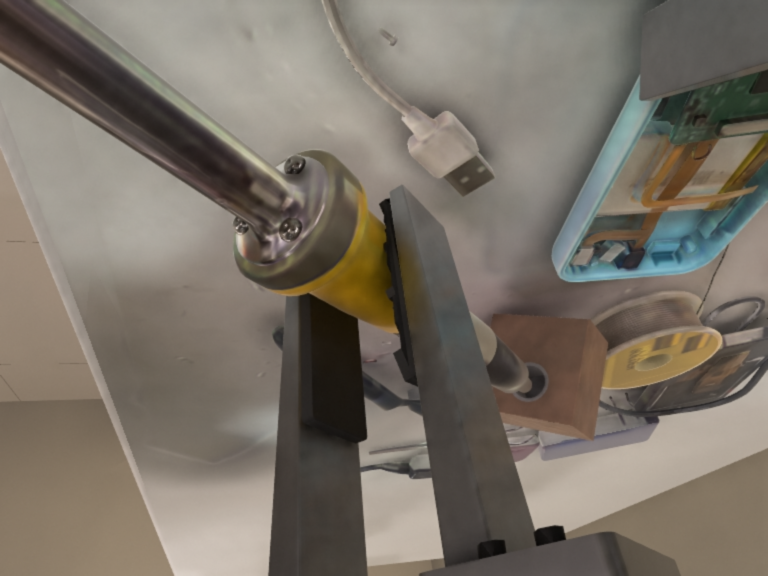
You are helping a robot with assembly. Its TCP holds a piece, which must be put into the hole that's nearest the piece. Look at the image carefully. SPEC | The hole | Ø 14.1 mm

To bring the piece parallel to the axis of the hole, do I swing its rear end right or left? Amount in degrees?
right, 1°

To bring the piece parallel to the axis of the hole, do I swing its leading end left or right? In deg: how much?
left, 1°

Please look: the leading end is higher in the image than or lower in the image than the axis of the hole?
lower

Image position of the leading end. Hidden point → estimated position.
(524, 385)

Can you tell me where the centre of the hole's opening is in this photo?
(528, 381)

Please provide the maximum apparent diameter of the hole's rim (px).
34 px

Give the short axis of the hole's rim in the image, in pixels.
31 px

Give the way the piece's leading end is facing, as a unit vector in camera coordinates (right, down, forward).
[0.57, 0.40, 0.72]

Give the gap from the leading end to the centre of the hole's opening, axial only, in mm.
17.7 mm

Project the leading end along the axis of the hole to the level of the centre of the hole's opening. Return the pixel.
(540, 396)
